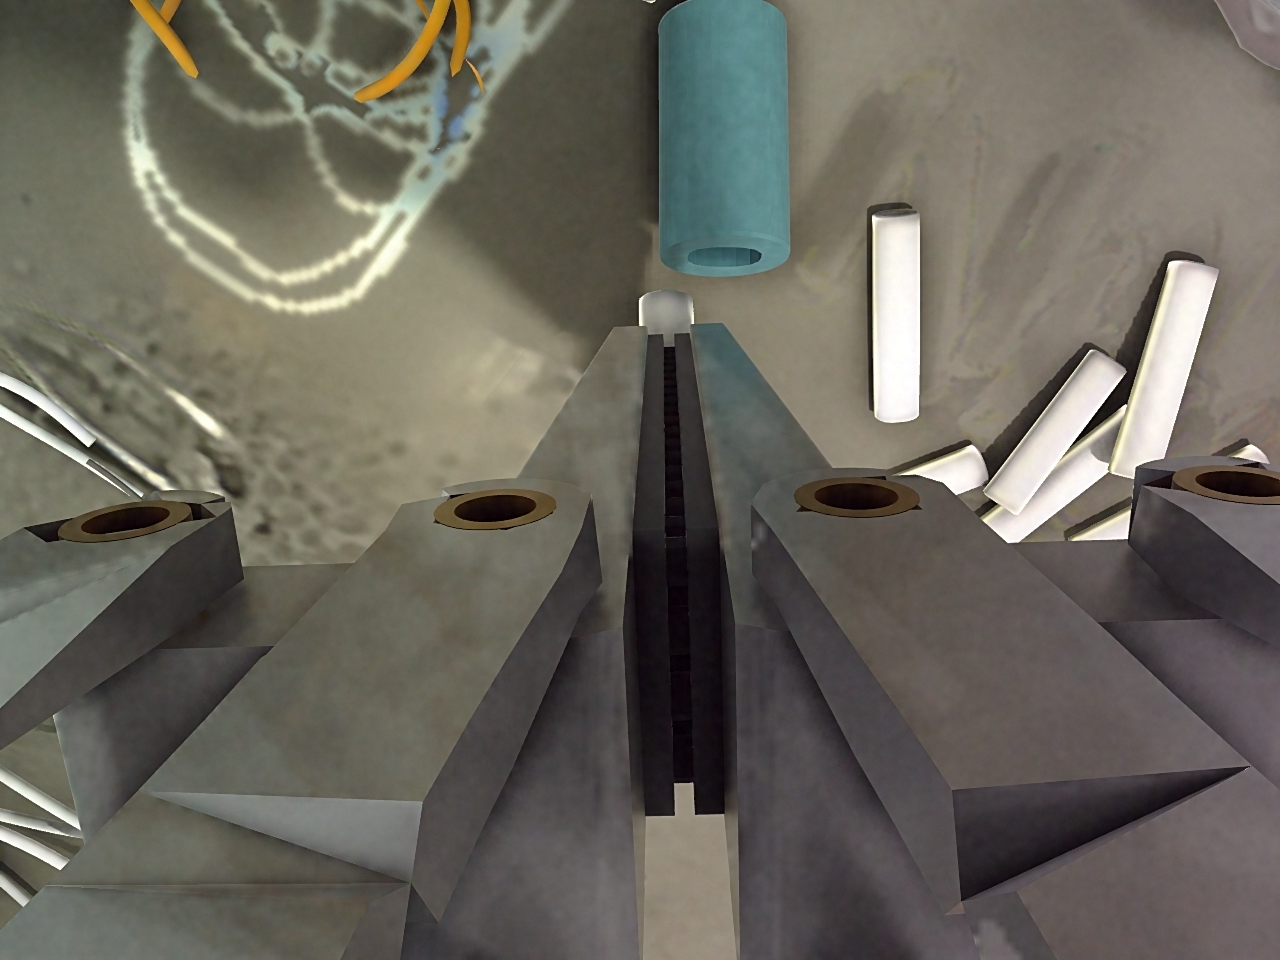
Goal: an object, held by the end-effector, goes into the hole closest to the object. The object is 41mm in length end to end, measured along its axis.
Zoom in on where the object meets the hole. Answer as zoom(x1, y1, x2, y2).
zoom(520, 170, 830, 480)
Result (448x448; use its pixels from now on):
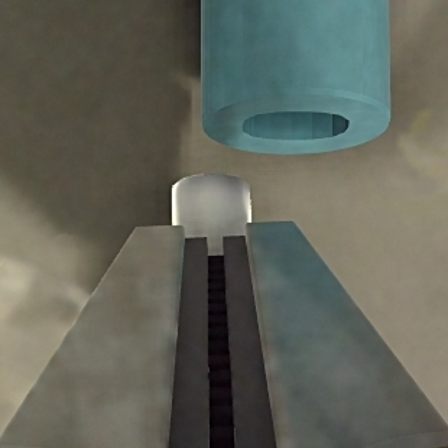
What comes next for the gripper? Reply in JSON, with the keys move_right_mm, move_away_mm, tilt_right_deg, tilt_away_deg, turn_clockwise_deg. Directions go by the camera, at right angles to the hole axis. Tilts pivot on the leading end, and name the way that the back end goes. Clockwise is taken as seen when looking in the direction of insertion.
{"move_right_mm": 8.4, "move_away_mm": -4.2, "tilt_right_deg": -2, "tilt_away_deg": 14, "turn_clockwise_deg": 0}
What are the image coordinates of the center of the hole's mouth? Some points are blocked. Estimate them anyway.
[295, 126]
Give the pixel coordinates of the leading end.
[210, 187]
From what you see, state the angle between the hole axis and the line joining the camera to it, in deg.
72°
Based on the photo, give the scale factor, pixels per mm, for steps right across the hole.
10.3
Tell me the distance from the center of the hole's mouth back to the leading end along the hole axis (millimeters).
5 mm
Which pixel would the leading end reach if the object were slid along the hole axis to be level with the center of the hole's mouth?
[210, 140]
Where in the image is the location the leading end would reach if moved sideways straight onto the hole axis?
[295, 173]
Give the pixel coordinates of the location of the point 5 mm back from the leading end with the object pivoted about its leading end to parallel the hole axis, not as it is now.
[210, 235]
